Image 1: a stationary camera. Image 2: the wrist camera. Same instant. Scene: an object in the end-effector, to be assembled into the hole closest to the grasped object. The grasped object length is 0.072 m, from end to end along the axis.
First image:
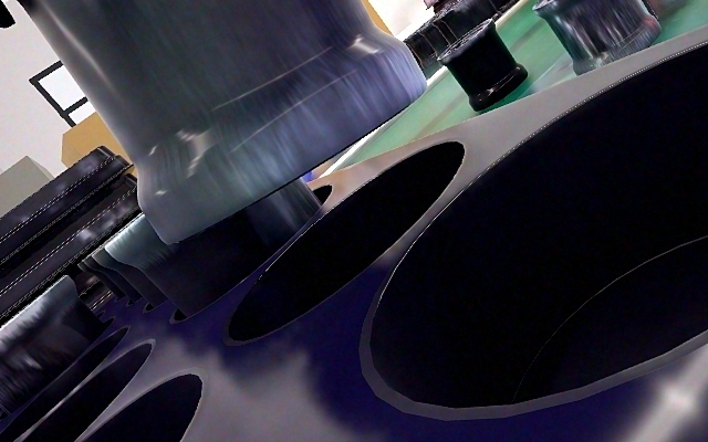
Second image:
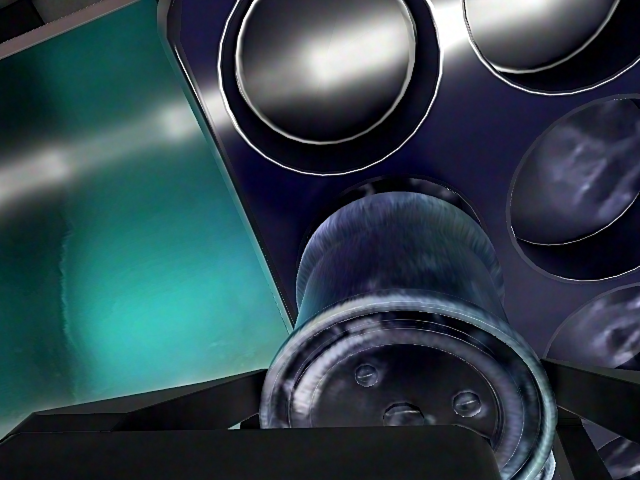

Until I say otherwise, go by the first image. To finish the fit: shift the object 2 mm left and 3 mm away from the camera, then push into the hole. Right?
Not yet. Tilt the object's back end 8 degrees left, pivoting on its leading end. Then make that move, and guide it straight in.
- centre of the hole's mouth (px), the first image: (342, 234)
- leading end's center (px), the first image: (298, 164)
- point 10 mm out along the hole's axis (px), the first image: (317, 203)
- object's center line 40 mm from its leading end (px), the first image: (204, 11)
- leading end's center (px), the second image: (397, 282)
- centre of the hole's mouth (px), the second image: (393, 265)
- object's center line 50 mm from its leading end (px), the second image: (401, 371)
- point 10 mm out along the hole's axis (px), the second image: (397, 276)
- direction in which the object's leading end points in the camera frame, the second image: [0.10, -0.43, 0.90]
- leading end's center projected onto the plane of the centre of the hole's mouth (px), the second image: (389, 257)
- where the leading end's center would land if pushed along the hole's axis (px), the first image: (351, 231)
